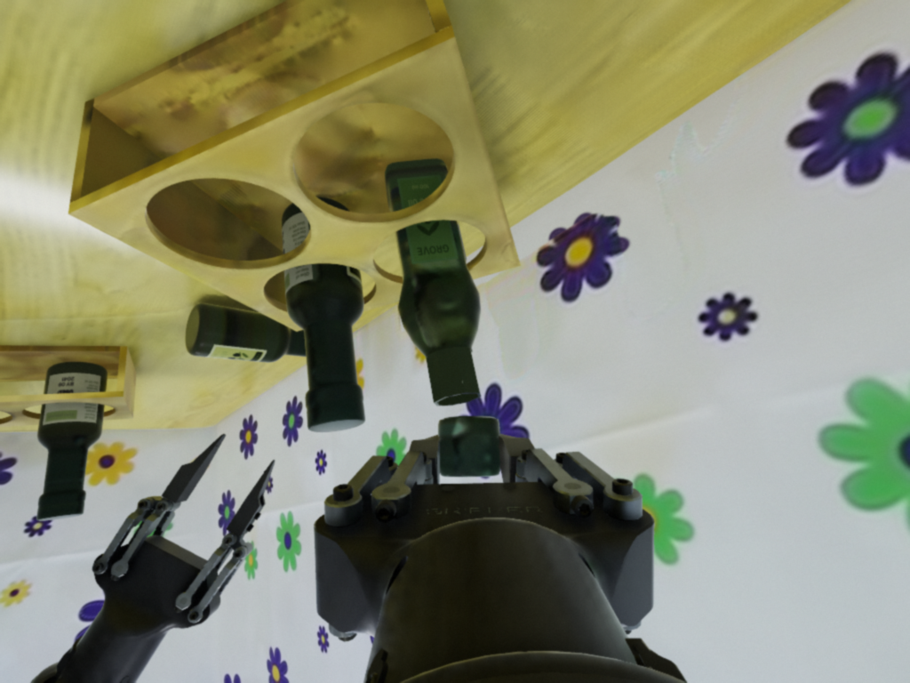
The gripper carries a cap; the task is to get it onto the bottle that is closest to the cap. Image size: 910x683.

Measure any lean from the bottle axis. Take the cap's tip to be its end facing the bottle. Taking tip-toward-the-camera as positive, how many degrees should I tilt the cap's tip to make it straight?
-4 degrees
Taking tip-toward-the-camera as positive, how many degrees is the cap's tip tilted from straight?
4 degrees
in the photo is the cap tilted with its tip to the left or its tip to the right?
right
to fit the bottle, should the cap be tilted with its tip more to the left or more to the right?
left
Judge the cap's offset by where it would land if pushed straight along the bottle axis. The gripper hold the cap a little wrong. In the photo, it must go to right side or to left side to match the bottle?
Left side
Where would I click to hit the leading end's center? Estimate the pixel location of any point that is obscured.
(468, 418)
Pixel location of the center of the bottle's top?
(457, 399)
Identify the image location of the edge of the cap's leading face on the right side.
(498, 417)
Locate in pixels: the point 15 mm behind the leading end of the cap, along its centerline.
(469, 447)
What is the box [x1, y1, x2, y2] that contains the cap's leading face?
[438, 415, 498, 420]
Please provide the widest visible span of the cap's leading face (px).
59
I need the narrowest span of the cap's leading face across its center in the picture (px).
5
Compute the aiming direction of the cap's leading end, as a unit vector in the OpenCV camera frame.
[-0.02, -0.96, 0.27]
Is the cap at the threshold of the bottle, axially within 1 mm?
no
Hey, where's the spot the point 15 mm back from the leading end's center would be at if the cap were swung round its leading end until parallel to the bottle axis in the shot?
(474, 447)
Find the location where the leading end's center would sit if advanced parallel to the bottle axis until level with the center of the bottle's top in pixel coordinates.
(464, 398)
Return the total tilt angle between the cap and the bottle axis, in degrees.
11
